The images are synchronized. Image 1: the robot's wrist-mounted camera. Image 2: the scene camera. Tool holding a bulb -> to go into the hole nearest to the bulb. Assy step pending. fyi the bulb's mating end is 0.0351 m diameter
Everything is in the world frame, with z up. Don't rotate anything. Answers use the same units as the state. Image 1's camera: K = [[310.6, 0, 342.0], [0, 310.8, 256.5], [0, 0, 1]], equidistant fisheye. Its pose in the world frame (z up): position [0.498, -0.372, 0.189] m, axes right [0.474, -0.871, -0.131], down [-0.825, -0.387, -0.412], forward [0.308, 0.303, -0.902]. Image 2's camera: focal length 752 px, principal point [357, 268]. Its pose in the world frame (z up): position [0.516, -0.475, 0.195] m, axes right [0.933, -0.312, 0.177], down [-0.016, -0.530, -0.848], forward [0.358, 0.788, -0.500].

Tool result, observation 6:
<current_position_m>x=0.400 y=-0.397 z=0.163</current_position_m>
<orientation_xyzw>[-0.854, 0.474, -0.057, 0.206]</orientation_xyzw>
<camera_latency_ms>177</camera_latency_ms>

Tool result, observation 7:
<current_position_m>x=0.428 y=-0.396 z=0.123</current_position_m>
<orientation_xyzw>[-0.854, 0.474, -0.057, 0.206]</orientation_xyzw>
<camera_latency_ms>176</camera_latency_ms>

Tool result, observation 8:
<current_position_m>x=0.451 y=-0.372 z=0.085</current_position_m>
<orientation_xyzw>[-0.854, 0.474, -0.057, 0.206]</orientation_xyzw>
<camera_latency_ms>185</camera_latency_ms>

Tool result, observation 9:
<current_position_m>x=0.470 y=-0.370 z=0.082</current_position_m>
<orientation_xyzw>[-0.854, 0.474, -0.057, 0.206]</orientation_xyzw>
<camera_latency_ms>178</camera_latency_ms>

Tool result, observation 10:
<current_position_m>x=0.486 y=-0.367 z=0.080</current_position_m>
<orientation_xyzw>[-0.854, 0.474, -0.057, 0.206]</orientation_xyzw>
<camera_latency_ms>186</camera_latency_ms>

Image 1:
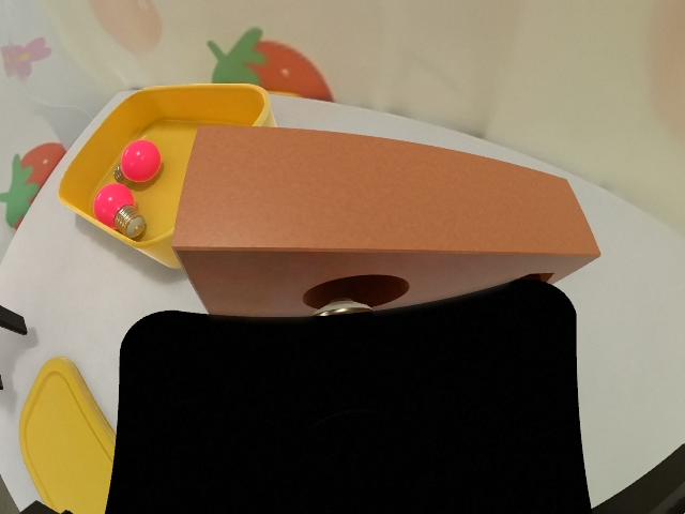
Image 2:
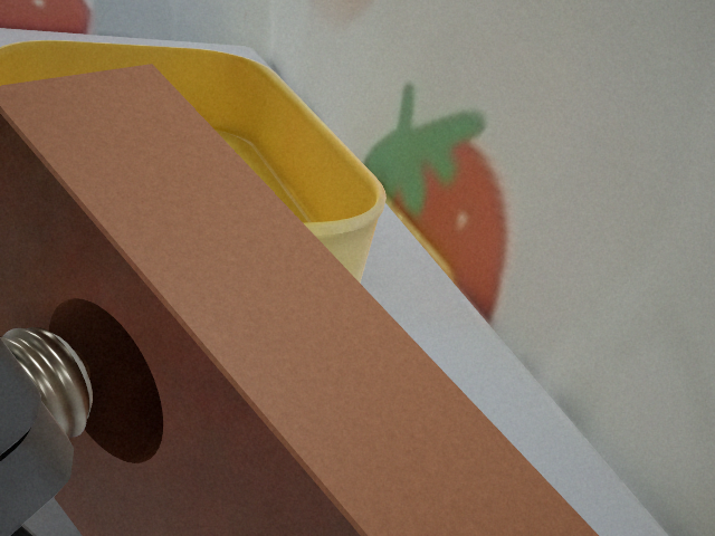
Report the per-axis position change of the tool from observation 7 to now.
x=0.058 y=0.029 z=-0.043
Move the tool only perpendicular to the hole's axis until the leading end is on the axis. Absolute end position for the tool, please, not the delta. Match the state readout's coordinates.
x=0.489 y=-0.371 z=0.078
